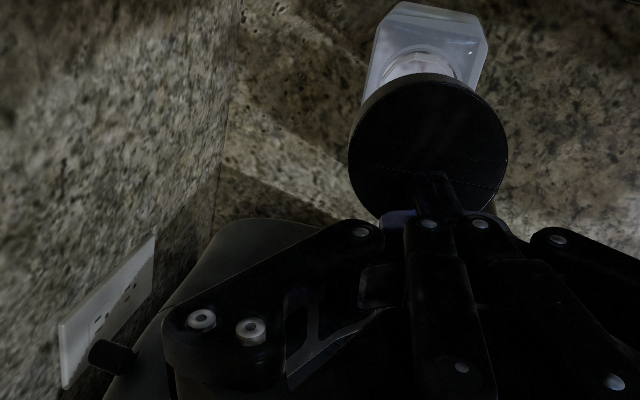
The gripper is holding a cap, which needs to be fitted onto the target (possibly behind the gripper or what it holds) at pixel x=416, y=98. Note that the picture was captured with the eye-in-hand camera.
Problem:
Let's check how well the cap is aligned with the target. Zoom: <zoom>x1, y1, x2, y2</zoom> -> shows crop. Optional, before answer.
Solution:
<zoom>280, 0, 600, 320</zoom>
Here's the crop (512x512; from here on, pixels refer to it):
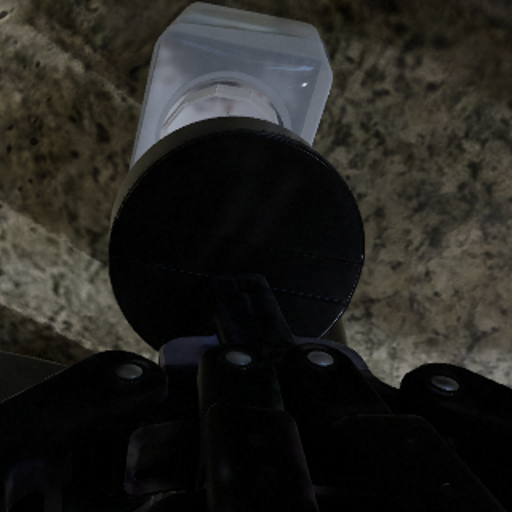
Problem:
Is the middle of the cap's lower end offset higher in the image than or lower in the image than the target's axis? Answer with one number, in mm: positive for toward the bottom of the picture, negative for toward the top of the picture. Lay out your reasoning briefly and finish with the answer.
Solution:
Leading end at (224, 232), target at (217, 157)
Gap along the axis ≈ 122.5 mm
Pushed straight on, it lands at (243, 117)
Its miss has a component of 41.2 px toward the top of the picture
Scale that way ≈ 2.6 px/mm
Offset = 41.2 / 2.6 = 15.8 mm
So: -15.8
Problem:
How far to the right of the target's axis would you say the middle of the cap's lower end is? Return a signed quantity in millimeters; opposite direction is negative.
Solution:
8.1
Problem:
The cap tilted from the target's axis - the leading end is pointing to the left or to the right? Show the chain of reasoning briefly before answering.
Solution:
Leading end at (224, 232)
20 mm back along its center line: (234, 259)
If it were straight, that would be at (218, 265)
The difference has a component of 14.9 px to the right
At about 4.68 px/mm, that's 14.9 / 4.68 = 3.2 mm
Its tail end leans asin(3.2 / 20) = 9° that way, so its leading end points to the left
So: left
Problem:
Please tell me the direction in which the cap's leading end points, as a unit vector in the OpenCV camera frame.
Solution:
[0.08, -0.40, 0.91]
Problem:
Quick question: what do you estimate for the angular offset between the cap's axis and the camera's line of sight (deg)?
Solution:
18°
